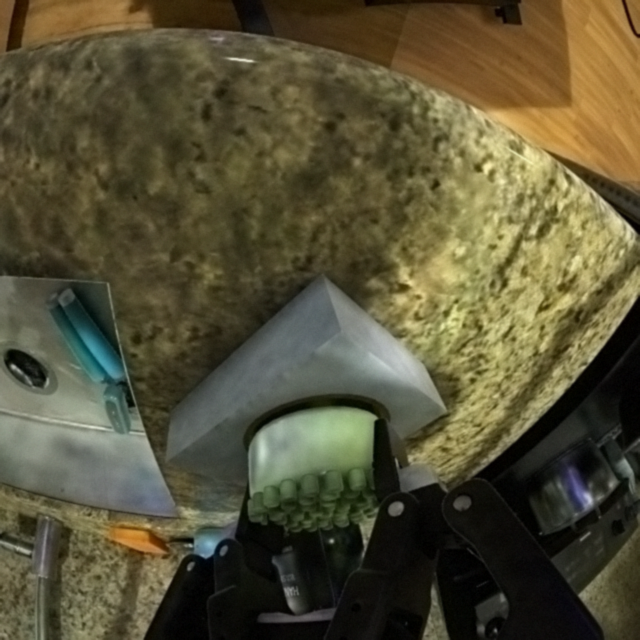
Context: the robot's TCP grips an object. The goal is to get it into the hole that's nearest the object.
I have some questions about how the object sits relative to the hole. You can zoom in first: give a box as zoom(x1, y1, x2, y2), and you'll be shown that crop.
zoom(200, 330, 440, 570)
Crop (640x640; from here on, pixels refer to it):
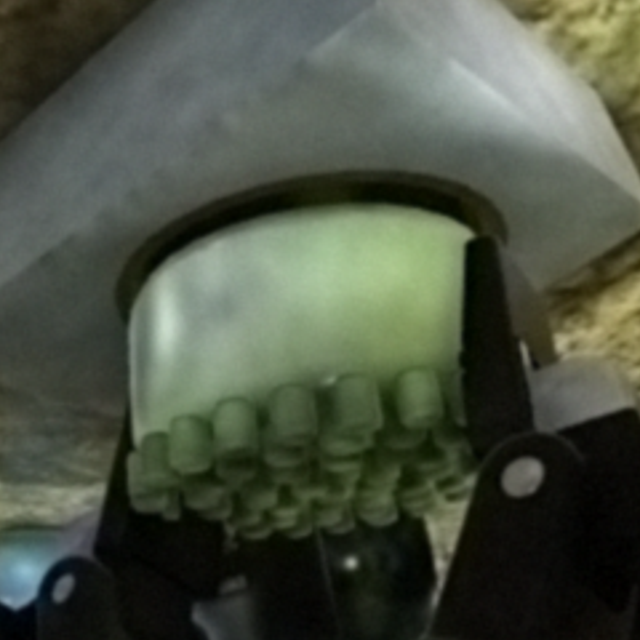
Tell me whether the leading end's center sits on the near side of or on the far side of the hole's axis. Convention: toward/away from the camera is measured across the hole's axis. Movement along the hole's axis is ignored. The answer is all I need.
near side
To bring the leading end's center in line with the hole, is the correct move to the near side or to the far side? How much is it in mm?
far side, 2.5 mm
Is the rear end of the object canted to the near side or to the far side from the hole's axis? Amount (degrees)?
0 degrees
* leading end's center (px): (315, 295)
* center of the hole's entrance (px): (316, 289)
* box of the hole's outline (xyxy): [132, 182, 491, 363]
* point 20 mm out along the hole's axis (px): (338, 395)
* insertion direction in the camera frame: [-0.18, -0.64, 0.75]
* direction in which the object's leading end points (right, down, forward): [-0.15, -0.64, 0.76]
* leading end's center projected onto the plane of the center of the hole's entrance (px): (312, 282)
